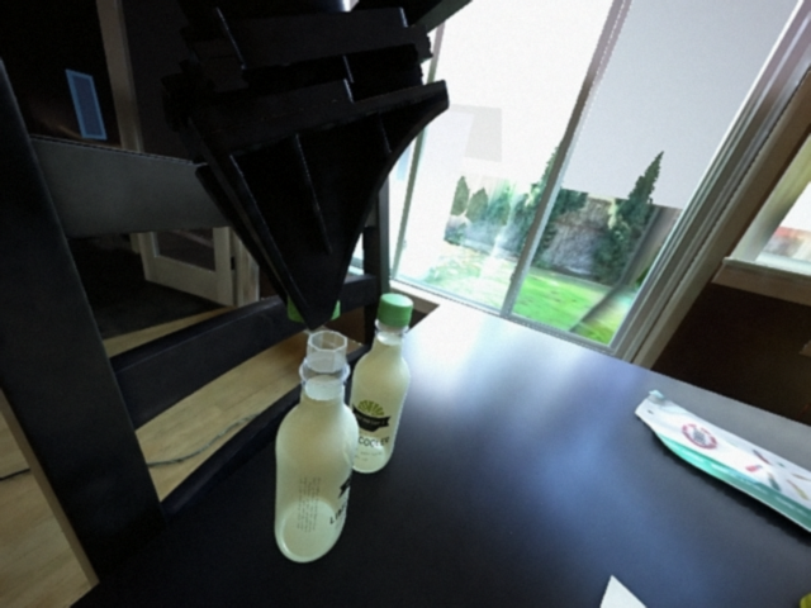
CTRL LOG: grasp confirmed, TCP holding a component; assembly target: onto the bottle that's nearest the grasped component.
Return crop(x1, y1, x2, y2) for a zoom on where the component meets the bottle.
crop(250, 270, 380, 400)
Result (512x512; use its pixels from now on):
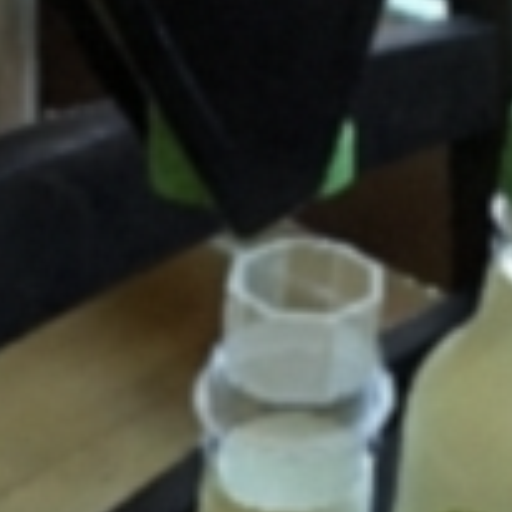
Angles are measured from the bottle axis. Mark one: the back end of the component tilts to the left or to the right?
left
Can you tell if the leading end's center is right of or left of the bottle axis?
Left
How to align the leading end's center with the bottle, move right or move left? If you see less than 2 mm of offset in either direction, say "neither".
Right
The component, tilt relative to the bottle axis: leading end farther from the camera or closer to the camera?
Closer
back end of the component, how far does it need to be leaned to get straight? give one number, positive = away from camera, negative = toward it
-9°
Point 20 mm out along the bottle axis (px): (322, 140)
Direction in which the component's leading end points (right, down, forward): [-0.06, 0.96, 0.27]
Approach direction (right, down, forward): [-0.19, 0.90, 0.38]
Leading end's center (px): (254, 176)
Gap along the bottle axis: 9 mm
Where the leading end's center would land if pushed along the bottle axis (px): (250, 232)
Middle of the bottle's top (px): (308, 277)
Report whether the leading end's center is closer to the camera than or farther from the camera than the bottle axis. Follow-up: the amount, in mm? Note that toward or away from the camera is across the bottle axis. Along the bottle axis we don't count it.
Farther, 11 mm
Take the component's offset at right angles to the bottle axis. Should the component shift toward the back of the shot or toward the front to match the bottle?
Toward the front
